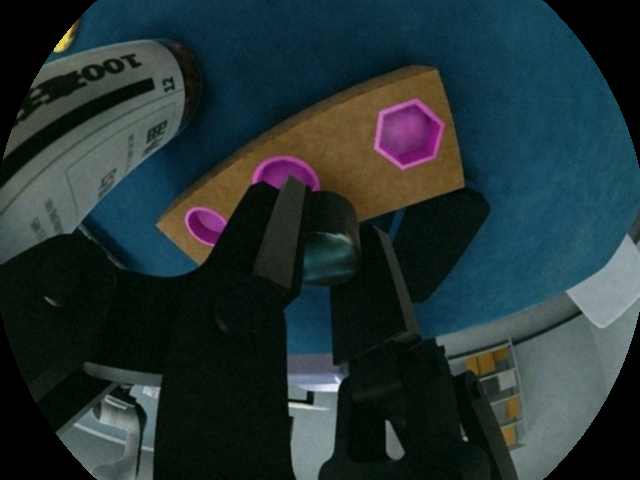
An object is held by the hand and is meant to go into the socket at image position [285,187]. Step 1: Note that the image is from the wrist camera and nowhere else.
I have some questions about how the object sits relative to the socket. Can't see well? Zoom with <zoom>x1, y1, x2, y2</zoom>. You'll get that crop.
<zoom>210, 60, 460, 310</zoom>
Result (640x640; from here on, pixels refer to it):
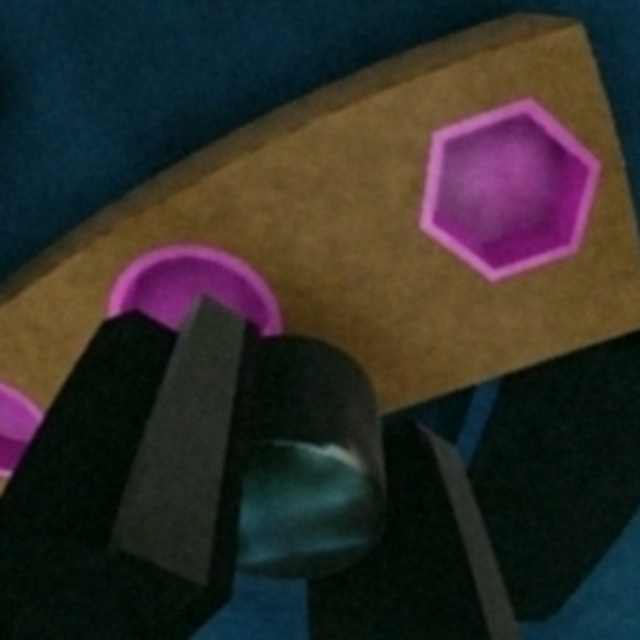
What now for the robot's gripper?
Shift the object 16.5 mm left and 12.9 mm farther from the camera. Then push it straight in.
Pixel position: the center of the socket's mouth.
[193, 325]
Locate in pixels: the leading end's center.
[287, 410]
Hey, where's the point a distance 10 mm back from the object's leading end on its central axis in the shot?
[282, 467]
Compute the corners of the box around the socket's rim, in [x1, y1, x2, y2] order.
[119, 256, 269, 386]
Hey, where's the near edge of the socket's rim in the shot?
[206, 258]
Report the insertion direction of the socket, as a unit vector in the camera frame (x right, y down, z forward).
[0.08, -0.71, 0.70]
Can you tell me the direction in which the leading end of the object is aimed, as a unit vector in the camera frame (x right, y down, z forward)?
[0.07, -0.70, 0.71]
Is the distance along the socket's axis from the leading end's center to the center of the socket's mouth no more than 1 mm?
no
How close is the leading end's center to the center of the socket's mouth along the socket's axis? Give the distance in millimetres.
32.2 mm
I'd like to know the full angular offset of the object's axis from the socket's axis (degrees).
1
